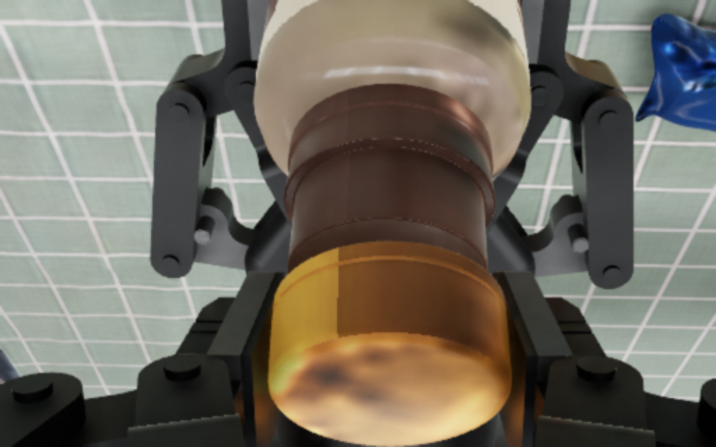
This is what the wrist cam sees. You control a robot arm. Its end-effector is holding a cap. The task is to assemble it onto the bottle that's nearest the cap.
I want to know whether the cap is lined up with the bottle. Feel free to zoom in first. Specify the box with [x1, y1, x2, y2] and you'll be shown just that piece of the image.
[230, 97, 580, 447]
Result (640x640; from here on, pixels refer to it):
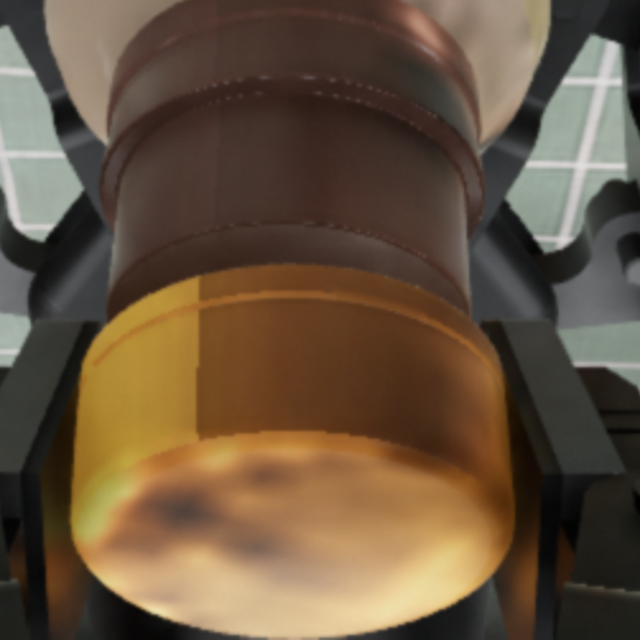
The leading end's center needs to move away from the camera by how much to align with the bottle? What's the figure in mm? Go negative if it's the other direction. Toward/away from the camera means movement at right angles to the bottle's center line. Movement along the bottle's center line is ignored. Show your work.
Leading end at (290, 392), bottle at (287, 331)
Gap along the axis ≈ 4.7 mm
Pushed straight on, it lands at (291, 349)
Its miss has a component of 18.0 px further from the camera
Scale that way ≈ 5.65 px/mm
Offset = 18.0 / 5.65 = 3.2 mm
Answer: -3.2
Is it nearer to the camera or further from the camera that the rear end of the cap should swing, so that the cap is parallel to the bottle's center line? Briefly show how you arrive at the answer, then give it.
If it were straight, the cap would be seen about 59° from end-on
It's seen about 57° from end-on
Its rear end leans 59 - 57 = 2° nearer to the camera, so its leading end points further from the camera
Answer: Further
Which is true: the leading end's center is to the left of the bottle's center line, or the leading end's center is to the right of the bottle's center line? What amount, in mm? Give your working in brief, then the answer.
Leading end at (290, 392), bottle at (287, 331)
Gap along the axis ≈ 4.7 mm
Pushed straight on, it lands at (291, 349)
Its miss has a component of 4.0 px to the right
Scale that way ≈ 10.49 px/mm
Offset = 4.0 / 10.49 = 0.4 mm
Answer: 0.4 mm right
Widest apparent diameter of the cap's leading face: 423 px
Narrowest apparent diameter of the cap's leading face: 233 px
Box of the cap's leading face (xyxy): [79, 262, 502, 496]
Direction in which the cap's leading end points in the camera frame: [0.02, -0.77, 0.63]
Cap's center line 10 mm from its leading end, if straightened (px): (289, 488)
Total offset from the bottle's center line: 3.2 mm
